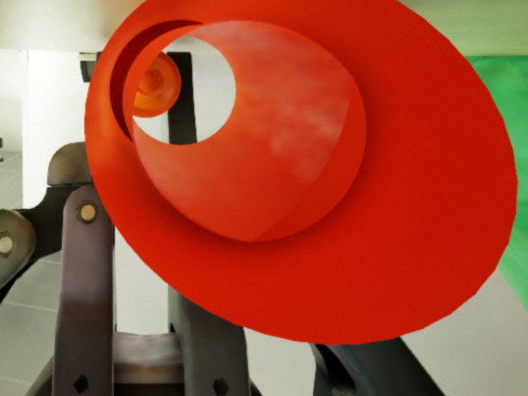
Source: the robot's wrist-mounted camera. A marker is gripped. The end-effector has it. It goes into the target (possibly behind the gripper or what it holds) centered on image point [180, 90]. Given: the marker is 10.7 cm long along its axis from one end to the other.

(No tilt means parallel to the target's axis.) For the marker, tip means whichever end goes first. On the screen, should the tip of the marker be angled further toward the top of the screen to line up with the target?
No
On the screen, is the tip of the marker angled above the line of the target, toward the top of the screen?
Yes
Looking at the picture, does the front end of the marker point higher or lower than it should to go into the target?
higher
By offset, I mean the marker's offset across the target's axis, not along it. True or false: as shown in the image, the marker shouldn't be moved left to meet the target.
True
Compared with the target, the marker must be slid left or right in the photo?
Right
